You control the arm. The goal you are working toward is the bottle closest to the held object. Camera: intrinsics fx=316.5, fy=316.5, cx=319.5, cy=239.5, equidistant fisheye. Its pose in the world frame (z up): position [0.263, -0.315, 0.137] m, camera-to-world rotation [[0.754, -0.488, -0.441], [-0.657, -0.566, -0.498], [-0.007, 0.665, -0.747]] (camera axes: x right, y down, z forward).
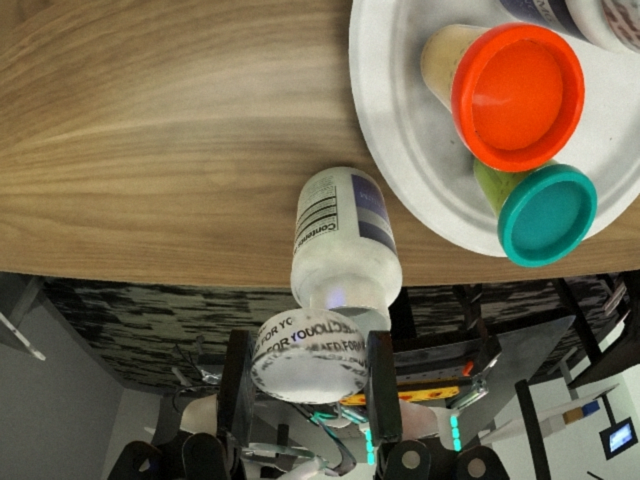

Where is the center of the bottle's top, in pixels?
(349, 329)

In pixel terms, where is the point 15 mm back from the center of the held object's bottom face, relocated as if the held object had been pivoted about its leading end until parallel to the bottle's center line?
(309, 377)

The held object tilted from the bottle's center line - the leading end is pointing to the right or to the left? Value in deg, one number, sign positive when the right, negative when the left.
1

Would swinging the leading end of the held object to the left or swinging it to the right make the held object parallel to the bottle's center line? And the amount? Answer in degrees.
Left, 1°

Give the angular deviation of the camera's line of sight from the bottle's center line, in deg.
58°

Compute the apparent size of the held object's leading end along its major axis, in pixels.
105 px

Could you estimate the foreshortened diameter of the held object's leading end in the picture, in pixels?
60 px

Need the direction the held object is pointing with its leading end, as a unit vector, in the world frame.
[-0.05, -0.08, -1.00]

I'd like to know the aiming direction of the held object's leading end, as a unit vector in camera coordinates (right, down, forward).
[0.02, -0.59, 0.80]

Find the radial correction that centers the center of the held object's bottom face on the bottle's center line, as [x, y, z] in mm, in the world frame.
[11.2, -8.5, 0.0]

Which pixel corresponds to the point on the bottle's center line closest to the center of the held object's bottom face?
(350, 338)

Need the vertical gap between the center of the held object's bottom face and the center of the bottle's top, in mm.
3.7 mm

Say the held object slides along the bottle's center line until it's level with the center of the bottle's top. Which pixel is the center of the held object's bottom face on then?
(311, 331)

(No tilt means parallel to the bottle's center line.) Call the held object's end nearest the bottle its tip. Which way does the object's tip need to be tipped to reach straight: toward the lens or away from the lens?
Toward the lens, by 5°.

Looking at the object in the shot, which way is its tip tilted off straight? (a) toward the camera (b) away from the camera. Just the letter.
b

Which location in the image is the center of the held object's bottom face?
(310, 339)
